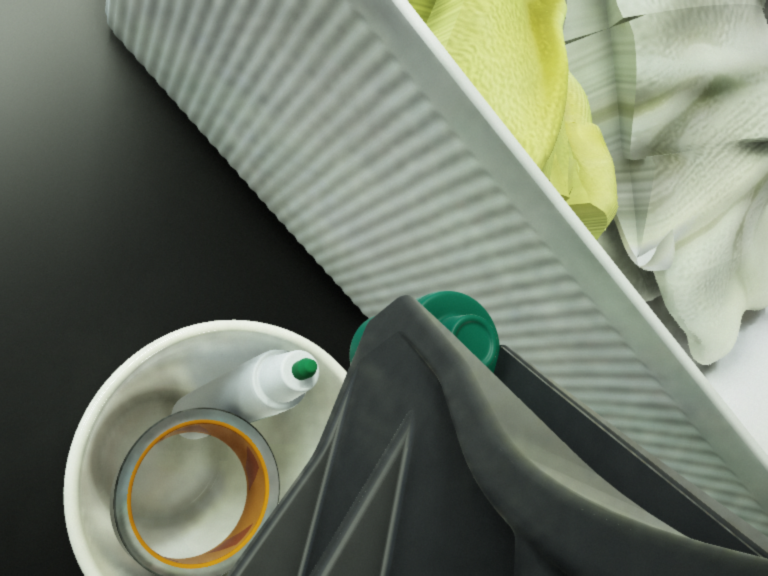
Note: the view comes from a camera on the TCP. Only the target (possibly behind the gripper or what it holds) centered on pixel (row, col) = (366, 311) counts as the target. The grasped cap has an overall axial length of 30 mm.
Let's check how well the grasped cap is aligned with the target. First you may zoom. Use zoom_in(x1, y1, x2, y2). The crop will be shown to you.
zoom_in(260, 250, 480, 470)
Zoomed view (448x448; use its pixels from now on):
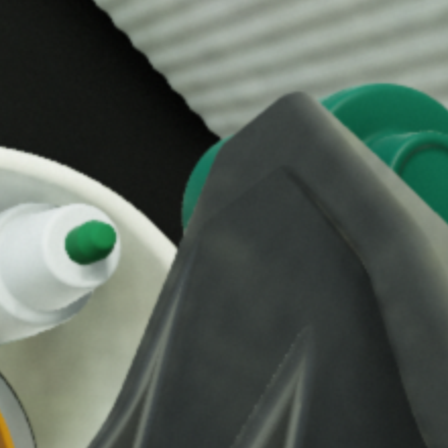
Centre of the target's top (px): [105, 237]
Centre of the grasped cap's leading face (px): [259, 217]
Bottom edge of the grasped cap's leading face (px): [274, 305]
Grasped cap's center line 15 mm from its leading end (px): [338, 201]
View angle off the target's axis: 22°
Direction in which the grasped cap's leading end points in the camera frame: [-0.46, 0.18, 0.87]
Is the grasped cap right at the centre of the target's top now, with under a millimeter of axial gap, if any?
No
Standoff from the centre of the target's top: 4.34 cm
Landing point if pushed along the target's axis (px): [93, 245]
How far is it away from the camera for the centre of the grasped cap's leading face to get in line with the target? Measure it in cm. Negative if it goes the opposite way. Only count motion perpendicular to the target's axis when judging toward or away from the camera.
0.17
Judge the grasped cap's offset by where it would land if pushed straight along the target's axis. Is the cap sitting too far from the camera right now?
No
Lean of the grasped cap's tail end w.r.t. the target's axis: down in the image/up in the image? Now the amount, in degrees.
1° up
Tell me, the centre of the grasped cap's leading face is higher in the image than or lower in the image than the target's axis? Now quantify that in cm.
0.07 cm lower
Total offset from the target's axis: 0.19 cm
